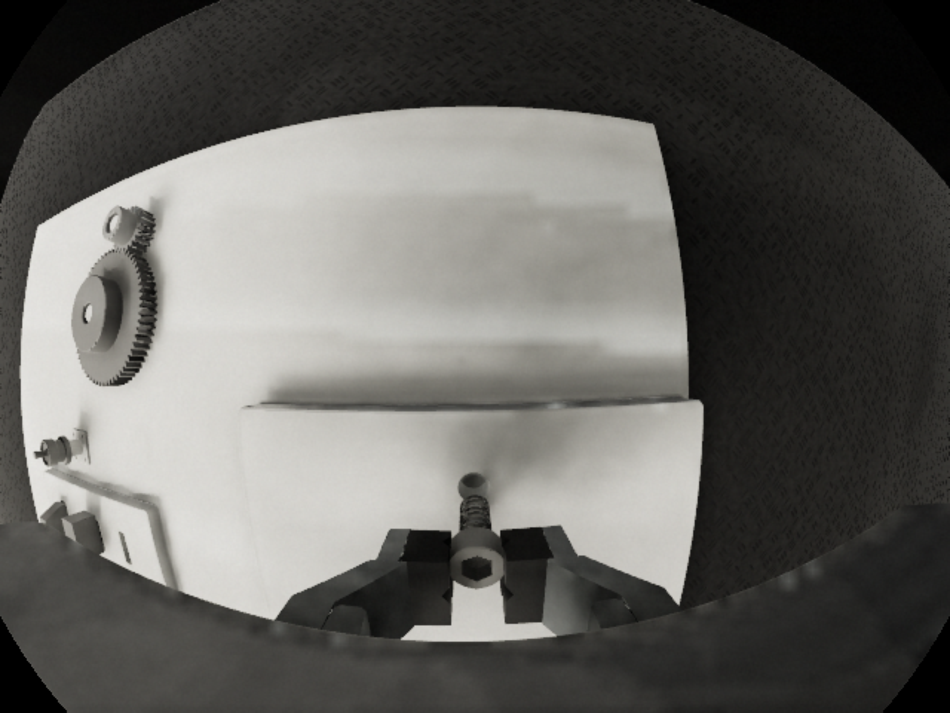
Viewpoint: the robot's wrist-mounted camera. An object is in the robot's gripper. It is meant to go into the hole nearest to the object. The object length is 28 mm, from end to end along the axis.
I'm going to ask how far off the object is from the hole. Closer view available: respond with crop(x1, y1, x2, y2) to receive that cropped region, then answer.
crop(400, 450, 550, 600)
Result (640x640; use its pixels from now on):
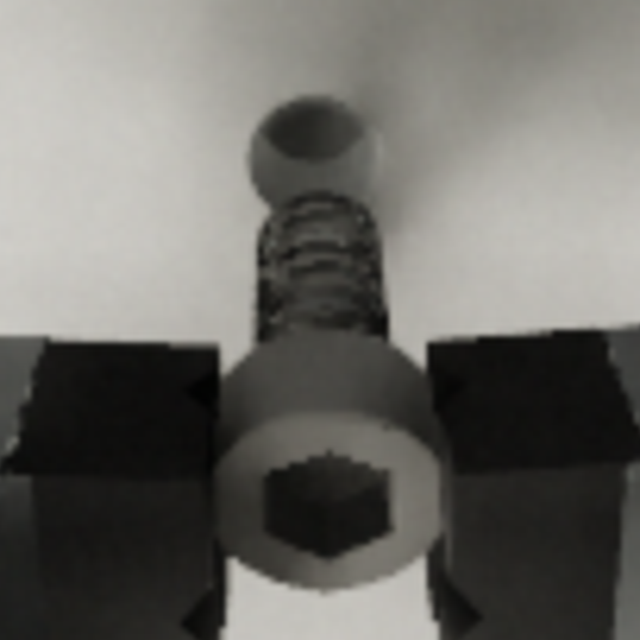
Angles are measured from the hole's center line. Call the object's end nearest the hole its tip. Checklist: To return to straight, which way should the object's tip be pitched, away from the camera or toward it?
The tip should be pitched 10° away from the camera.
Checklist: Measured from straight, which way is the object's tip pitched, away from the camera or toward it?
The tip is pitched 10° toward the camera.
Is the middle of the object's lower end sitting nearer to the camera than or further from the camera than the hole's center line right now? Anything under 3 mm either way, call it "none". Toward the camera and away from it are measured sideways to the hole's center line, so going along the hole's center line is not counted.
further
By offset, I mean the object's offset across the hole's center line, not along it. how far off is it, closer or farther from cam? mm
farther, 5.1 mm
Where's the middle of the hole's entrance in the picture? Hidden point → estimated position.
(315, 160)
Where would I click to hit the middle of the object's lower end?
(318, 240)
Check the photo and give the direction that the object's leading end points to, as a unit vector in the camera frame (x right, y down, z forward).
[-0.02, -0.13, 0.99]
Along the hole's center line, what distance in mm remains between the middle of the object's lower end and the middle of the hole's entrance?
2.2 mm
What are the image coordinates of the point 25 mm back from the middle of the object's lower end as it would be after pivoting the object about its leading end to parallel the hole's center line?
(324, 404)
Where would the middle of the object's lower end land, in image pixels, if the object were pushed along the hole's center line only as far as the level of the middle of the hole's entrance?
(317, 229)
